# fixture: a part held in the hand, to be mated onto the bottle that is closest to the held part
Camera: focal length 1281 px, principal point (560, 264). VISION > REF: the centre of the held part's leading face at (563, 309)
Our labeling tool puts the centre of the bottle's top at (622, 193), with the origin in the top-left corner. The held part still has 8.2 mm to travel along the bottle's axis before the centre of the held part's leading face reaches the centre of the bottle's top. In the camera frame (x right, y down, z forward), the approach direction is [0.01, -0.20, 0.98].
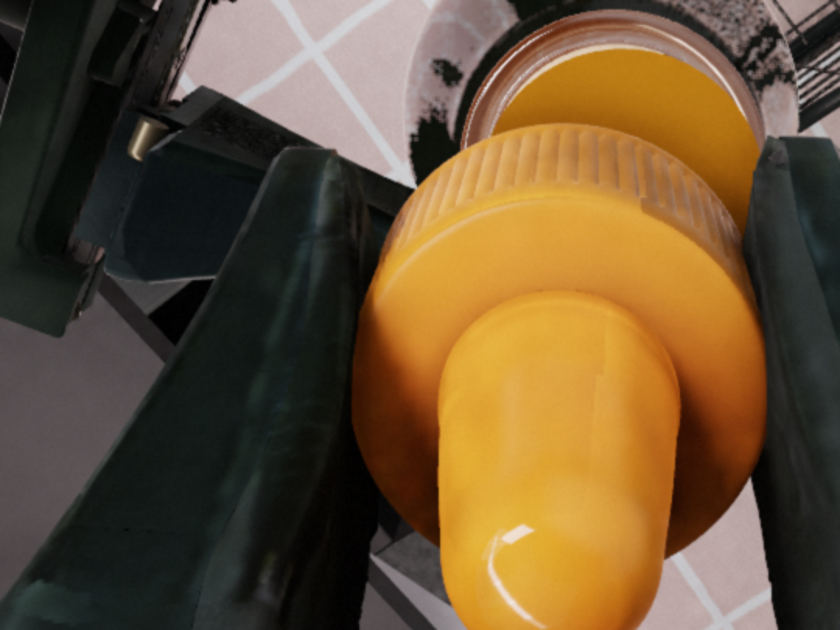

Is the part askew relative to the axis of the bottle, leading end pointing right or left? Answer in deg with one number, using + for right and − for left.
1
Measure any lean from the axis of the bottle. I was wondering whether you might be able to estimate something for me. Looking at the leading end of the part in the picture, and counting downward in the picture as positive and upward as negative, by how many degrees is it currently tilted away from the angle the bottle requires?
-6°
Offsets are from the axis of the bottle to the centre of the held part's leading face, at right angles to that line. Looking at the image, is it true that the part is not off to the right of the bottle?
Yes
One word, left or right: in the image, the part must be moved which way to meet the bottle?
right
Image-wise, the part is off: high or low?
Low
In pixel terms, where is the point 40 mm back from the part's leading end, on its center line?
(548, 549)
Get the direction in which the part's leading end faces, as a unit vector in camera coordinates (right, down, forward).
[0.02, -0.29, 0.96]
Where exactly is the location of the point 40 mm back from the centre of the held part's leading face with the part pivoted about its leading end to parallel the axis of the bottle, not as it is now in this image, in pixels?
(560, 483)
